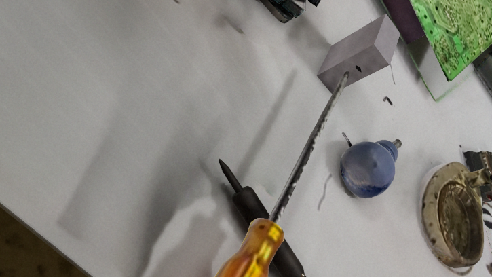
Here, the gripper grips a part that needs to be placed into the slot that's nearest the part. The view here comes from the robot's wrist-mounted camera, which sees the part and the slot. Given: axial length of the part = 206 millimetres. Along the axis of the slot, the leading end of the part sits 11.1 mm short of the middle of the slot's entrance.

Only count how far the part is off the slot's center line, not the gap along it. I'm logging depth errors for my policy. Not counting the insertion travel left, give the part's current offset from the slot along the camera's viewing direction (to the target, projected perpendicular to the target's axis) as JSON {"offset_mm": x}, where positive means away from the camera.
{"offset_mm": -2.6}
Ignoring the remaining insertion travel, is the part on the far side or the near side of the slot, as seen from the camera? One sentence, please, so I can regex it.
It is on the near side.
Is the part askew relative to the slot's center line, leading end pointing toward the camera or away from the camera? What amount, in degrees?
toward, 2°
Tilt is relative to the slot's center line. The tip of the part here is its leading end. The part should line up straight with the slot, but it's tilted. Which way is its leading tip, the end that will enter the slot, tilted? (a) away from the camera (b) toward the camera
b
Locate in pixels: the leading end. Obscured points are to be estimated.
(348, 71)
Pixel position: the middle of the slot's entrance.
(358, 68)
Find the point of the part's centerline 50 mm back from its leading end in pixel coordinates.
(322, 122)
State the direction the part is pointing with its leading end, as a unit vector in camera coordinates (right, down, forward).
[0.37, -0.70, 0.61]
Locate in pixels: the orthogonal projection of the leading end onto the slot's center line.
(354, 78)
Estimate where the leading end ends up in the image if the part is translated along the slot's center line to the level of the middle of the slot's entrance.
(352, 62)
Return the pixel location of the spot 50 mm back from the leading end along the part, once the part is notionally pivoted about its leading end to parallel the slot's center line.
(327, 121)
